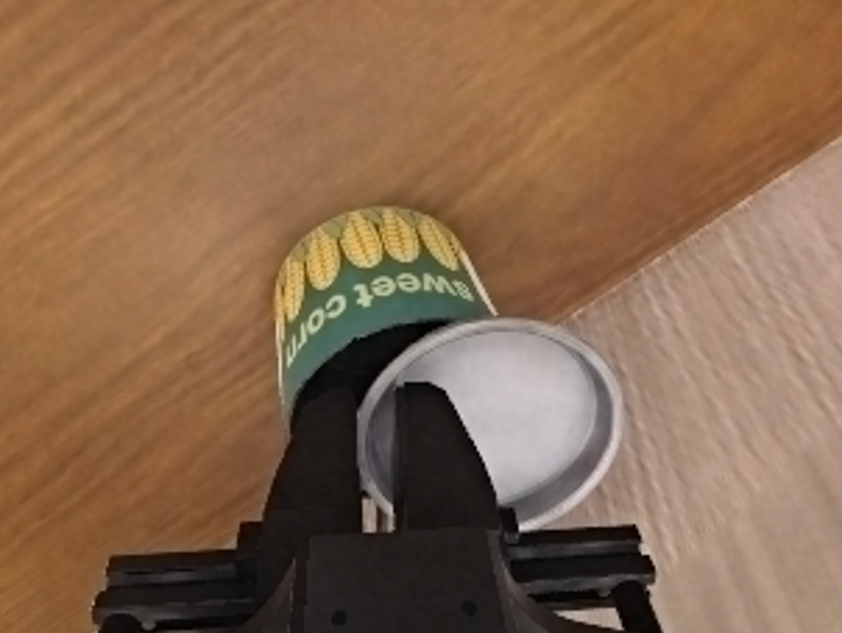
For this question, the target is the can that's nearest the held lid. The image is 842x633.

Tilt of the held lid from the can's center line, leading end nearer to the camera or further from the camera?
further

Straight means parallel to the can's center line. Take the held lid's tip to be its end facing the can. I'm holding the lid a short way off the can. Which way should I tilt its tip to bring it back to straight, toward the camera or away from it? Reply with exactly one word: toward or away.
toward

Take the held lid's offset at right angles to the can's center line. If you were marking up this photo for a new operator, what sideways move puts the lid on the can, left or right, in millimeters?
Left, 18 mm

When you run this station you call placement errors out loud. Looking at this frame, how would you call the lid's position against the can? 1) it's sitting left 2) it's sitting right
2

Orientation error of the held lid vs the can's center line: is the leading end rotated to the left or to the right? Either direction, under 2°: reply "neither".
right

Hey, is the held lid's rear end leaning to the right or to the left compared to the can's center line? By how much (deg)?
left, 5°
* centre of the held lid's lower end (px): [485, 415]
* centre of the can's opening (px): [409, 413]
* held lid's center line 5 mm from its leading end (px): [489, 428]
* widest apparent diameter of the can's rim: 238 px
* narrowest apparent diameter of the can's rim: 164 px
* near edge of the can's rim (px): [376, 329]
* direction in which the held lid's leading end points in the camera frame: [-0.12, -0.35, 0.93]
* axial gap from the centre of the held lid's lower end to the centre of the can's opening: 9 mm
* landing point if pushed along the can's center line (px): [474, 388]
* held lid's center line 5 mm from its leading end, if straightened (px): [491, 430]
